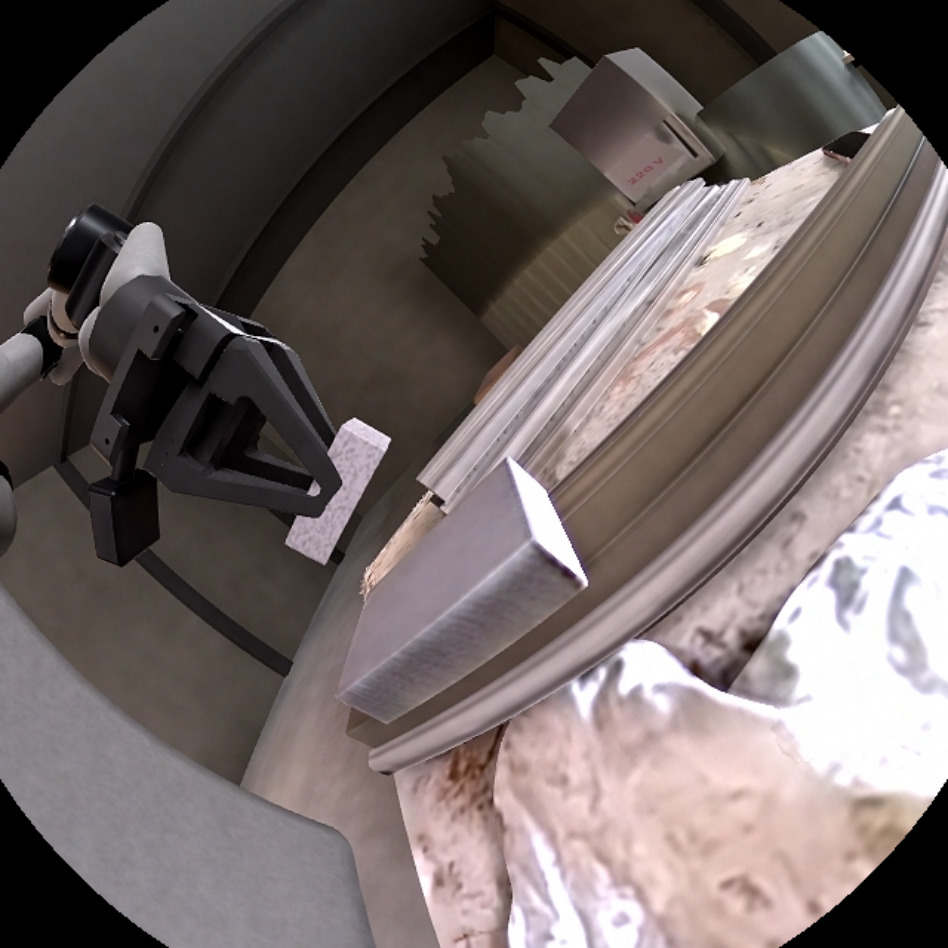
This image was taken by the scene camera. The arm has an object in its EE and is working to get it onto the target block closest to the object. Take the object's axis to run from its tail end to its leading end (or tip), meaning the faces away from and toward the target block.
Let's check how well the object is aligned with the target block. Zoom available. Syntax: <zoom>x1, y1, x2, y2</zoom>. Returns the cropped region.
<zoom>210, 330, 670, 790</zoom>
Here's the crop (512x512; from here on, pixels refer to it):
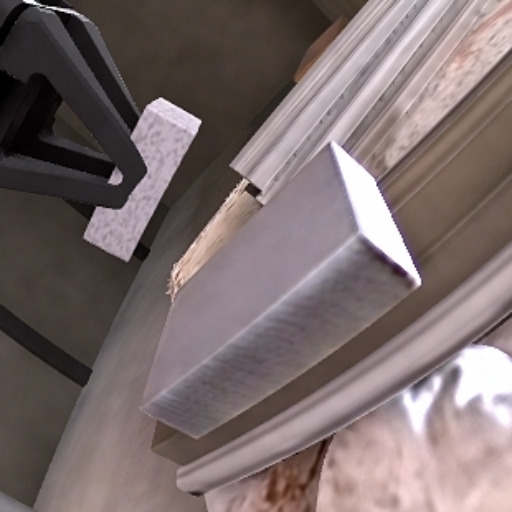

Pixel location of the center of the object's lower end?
[164, 189]

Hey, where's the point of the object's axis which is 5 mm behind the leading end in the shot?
[153, 183]

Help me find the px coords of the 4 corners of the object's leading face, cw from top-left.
[202, 120], [197, 132], [127, 263], [141, 233]

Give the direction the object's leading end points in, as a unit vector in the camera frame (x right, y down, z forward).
[0.84, 0.48, 0.25]

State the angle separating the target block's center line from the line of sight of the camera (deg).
71°

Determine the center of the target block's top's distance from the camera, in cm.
14.9 cm

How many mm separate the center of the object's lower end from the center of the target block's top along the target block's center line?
33.4 mm

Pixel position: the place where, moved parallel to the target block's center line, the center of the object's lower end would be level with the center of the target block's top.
[229, 240]

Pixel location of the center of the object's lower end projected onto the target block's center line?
[156, 213]

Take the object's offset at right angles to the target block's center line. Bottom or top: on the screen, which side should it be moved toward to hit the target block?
bottom

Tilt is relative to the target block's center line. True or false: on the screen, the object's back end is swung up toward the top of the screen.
False

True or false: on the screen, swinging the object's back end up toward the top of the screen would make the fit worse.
False

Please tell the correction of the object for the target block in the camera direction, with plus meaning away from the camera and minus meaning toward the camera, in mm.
-30.9 mm

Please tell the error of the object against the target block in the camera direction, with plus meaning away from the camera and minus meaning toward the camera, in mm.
+30.9 mm

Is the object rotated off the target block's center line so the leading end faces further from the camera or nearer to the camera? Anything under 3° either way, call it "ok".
Nearer

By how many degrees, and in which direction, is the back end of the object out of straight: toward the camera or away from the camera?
4°, away from the camera

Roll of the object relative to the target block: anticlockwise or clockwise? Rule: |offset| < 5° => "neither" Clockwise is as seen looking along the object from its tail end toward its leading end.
Anticlockwise
